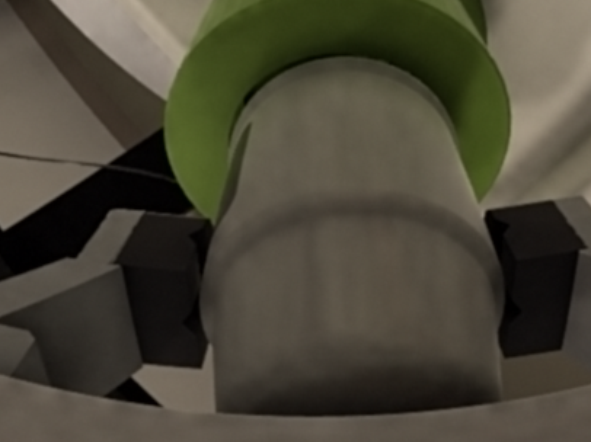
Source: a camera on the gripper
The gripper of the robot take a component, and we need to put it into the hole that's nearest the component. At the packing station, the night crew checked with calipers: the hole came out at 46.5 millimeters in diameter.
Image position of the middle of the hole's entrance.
[339, 149]
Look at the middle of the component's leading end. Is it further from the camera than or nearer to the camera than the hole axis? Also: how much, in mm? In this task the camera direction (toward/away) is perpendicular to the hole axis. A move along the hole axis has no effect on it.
Nearer, 1.3 mm
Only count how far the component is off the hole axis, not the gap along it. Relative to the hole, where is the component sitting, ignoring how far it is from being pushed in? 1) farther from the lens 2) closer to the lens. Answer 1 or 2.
2
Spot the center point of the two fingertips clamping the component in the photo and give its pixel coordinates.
[349, 251]
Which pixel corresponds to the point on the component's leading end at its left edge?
[230, 166]
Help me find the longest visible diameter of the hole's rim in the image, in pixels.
219 px
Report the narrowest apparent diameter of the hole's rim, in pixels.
173 px
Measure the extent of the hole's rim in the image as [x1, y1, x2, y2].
[229, 53, 448, 227]
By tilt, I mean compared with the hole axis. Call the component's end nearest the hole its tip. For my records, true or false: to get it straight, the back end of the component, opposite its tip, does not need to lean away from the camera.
False
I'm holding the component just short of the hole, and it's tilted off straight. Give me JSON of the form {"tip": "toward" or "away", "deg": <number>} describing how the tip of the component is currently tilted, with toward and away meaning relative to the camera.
{"tip": "away", "deg": 12}
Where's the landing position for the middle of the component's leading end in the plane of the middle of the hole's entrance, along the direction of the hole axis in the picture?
[342, 144]
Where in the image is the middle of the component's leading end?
[344, 163]
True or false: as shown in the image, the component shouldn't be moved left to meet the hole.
False
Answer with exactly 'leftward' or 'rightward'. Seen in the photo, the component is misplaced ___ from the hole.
rightward
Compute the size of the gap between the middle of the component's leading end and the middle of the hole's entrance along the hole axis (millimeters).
6.9 mm
